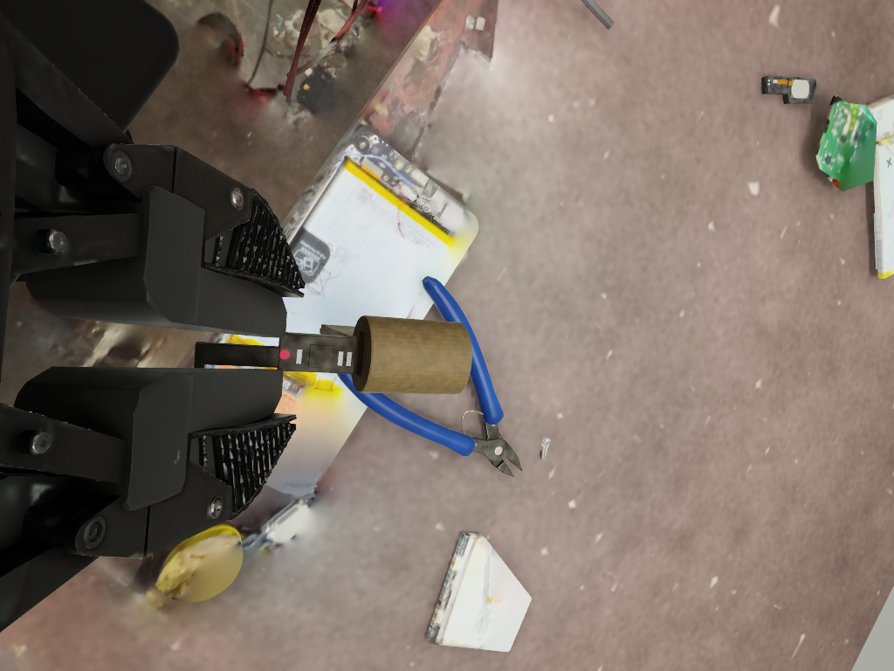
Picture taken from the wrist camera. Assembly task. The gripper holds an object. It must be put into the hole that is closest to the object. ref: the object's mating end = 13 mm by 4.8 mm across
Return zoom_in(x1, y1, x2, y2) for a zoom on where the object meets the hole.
zoom_in(190, 240, 400, 450)
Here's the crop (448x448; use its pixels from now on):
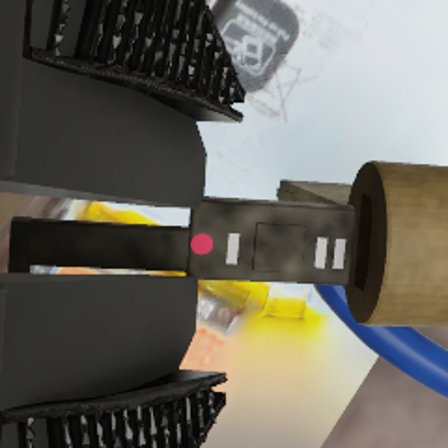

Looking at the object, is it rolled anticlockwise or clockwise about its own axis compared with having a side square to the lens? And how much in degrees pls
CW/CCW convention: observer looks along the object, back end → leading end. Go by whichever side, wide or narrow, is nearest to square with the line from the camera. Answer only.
14 degrees clockwise

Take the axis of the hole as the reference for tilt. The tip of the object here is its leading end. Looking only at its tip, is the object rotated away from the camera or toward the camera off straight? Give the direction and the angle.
Toward the camera, 4°

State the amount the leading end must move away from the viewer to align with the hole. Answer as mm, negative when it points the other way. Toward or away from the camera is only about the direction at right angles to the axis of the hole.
0.0

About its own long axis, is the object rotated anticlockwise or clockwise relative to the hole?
Clockwise

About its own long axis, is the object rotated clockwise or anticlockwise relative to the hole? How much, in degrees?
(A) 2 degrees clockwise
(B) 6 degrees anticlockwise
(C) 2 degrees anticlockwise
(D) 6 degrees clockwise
D

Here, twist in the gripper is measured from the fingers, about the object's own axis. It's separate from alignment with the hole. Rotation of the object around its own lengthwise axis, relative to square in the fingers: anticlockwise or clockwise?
Clockwise
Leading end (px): (351, 245)
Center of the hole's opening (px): (363, 242)
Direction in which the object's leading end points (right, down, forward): [0.94, 0.06, 0.34]
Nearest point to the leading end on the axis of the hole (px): (351, 242)
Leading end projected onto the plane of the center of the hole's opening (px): (363, 246)
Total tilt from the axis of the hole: 4 degrees
